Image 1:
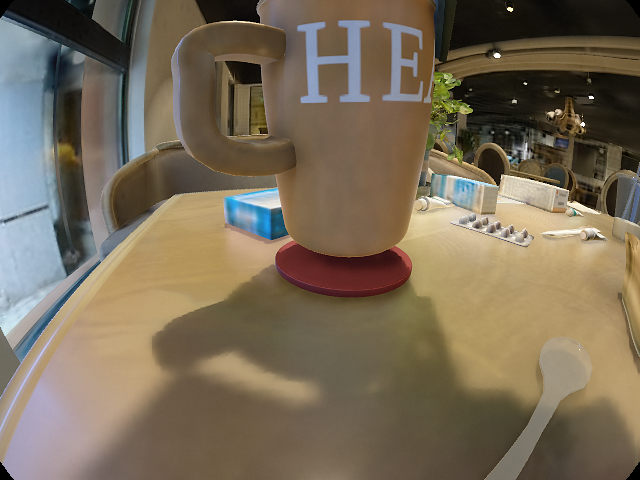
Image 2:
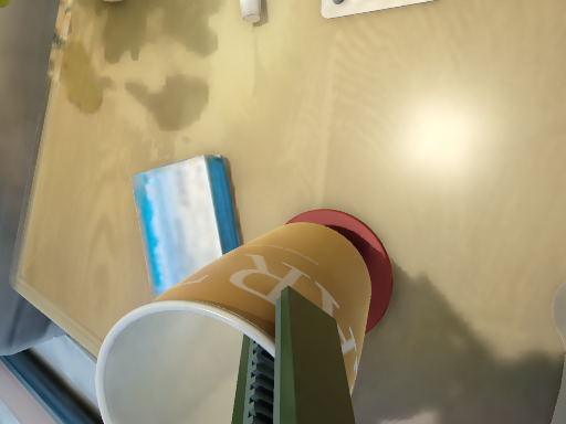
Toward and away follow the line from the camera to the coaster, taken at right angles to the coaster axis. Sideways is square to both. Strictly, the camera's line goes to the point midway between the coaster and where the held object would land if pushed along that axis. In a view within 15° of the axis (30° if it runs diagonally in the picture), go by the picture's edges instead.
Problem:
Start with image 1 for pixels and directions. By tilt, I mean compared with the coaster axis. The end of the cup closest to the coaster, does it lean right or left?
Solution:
It leans right.
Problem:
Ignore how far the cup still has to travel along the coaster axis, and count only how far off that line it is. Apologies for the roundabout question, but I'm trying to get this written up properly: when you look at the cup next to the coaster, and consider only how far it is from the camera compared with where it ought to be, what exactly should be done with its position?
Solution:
Move it closer to the camera
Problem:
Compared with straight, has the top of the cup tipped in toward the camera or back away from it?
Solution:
It has tipped 12.2 degrees in toward the camera.
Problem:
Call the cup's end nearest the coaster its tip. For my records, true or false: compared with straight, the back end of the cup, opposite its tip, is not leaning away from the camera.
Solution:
True
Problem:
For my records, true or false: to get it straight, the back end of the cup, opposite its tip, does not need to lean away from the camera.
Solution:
False
